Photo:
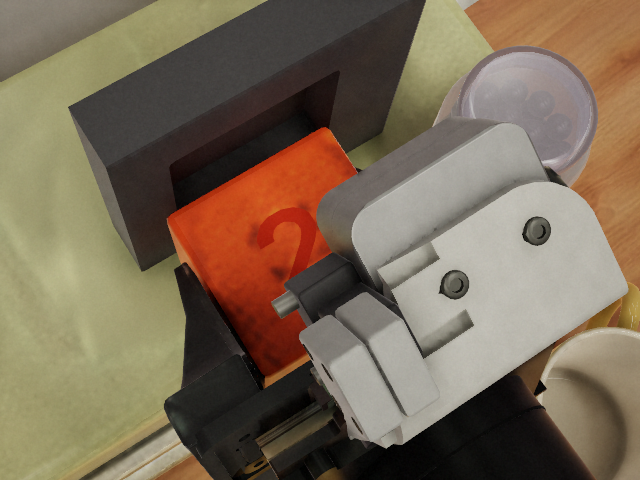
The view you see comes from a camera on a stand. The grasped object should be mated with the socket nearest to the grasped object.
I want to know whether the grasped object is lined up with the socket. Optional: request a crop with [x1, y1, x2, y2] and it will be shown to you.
[40, 0, 410, 370]
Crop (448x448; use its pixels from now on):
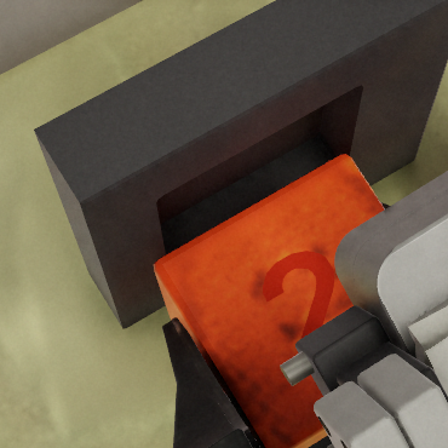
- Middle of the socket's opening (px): (260, 185)
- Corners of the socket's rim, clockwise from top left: (155, 199), (364, 82), (345, 173), (169, 275)
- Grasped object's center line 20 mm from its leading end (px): (286, 292)
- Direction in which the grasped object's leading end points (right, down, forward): [-0.53, -0.83, 0.17]
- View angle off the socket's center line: 72°
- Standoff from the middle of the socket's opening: 8.0 mm
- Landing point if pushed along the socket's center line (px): (236, 213)
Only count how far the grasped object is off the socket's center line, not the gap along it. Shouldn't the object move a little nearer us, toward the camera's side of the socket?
Yes
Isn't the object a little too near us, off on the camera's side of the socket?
No
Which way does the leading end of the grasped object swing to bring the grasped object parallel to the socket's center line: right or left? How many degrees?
1° left
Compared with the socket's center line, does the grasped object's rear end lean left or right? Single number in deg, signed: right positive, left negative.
-1
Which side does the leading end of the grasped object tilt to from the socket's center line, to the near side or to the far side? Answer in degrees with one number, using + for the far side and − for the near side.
-2
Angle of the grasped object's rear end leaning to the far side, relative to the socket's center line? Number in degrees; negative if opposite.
2
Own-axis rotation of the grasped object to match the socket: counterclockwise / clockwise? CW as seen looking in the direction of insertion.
Clockwise
